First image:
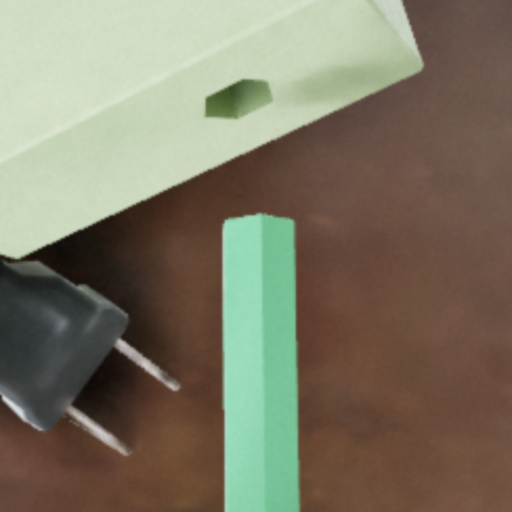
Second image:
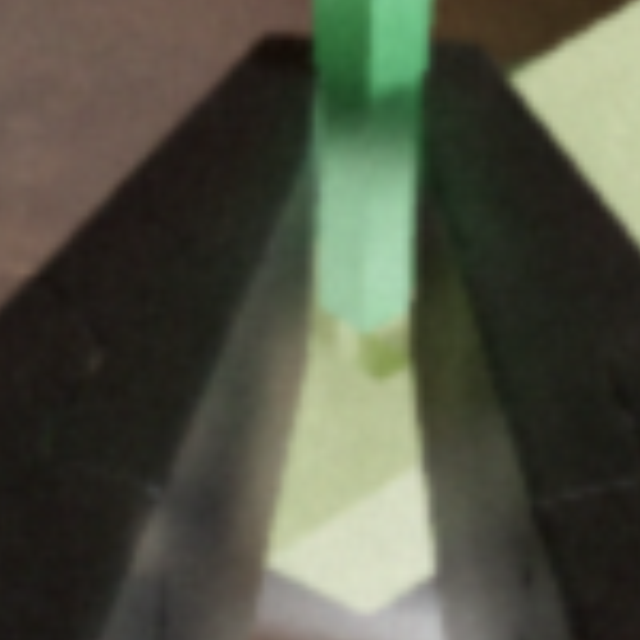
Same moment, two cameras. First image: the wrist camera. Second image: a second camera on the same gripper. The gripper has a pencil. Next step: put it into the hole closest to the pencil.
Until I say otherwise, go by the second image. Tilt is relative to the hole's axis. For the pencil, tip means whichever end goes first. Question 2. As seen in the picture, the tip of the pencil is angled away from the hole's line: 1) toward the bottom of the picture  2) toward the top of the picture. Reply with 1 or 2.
1
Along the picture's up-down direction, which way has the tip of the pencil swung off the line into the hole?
Downward
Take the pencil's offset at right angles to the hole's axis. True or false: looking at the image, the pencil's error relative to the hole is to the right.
True
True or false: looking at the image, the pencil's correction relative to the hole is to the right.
False
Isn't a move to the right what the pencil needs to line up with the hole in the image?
No
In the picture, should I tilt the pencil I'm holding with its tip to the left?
No
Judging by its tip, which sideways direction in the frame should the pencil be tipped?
Right
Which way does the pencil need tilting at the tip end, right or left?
Right
